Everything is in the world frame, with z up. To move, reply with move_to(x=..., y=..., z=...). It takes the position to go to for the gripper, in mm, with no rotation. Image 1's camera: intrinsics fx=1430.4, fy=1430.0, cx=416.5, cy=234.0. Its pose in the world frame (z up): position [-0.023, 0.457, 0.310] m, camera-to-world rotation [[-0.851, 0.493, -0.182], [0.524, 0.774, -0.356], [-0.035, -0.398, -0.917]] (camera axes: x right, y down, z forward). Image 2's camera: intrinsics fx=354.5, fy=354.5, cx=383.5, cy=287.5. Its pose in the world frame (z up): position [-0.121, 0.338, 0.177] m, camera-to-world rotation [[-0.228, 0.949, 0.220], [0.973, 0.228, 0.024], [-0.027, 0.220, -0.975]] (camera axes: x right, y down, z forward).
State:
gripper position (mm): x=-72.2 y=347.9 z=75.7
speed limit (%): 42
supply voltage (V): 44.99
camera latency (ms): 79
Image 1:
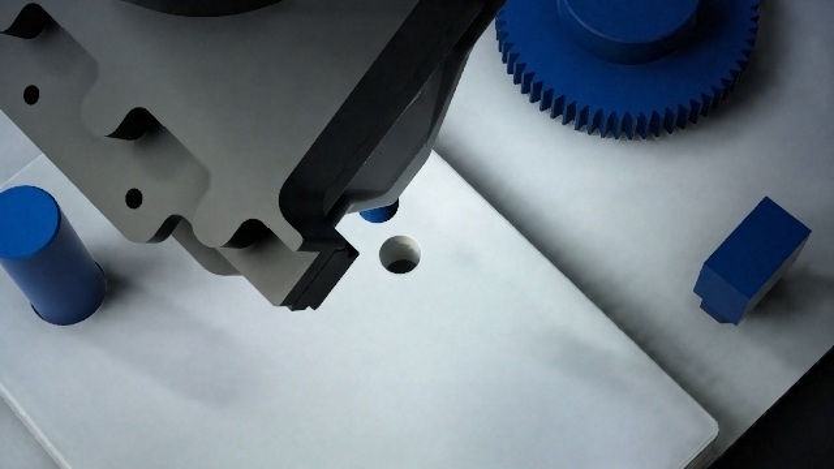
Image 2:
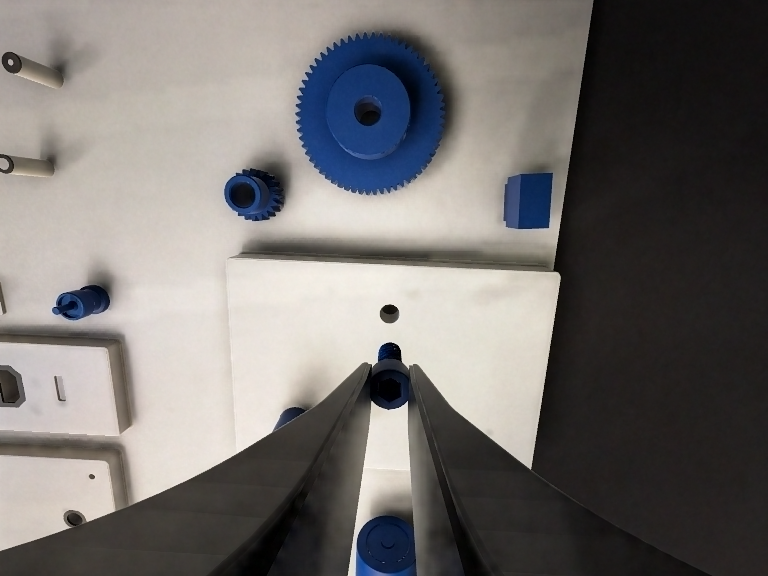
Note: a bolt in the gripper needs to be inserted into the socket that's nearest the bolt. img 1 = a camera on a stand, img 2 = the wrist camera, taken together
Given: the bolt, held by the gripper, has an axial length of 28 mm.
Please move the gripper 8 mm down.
move_to(x=-72.2, y=347.9, z=67.7)

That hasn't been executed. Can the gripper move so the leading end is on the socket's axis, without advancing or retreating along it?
move_to(x=-76.4, y=346.4, z=75.7)
